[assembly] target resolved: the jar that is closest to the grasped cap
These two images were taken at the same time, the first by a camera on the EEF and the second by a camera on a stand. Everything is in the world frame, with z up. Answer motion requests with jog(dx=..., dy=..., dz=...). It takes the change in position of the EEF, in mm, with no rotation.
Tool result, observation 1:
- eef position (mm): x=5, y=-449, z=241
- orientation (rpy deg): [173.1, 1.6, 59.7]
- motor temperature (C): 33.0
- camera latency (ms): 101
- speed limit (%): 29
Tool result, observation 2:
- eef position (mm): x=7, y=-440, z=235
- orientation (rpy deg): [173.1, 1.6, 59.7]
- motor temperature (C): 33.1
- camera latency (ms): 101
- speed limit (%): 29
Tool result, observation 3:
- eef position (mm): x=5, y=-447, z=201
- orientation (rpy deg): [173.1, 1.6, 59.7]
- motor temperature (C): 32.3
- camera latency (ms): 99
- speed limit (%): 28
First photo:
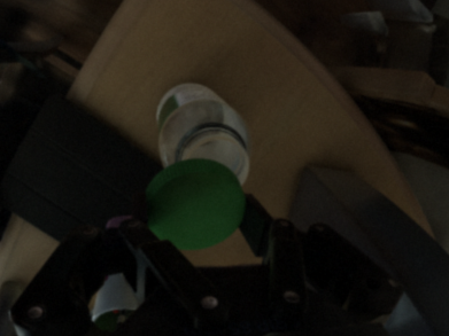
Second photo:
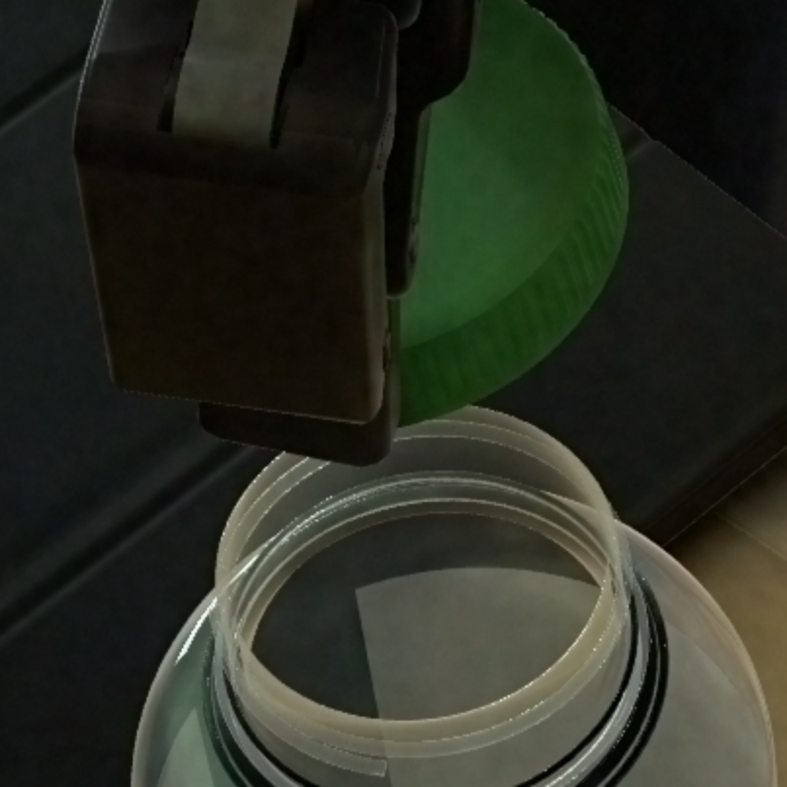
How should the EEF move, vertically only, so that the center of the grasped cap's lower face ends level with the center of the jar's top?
jog(dx=0, dy=0, dz=-36)

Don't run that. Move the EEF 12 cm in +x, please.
jog(dx=120, dy=0, dz=0)

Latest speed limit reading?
28%
